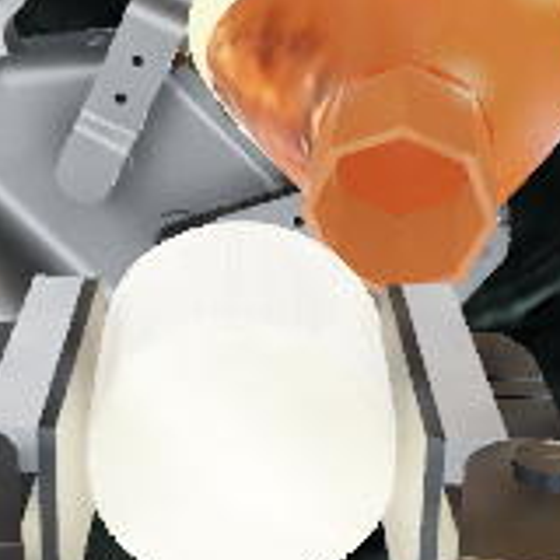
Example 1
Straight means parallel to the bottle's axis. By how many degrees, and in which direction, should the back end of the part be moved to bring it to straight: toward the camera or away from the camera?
6°, away from the camera
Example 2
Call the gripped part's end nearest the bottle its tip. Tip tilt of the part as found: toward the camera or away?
As found, the tip is tilted 6° away from the camera.
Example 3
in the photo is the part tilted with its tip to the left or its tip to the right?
left
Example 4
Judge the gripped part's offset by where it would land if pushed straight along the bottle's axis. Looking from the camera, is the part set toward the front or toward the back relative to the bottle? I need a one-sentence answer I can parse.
It is set toward the back.
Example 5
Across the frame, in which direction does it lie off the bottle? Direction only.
left
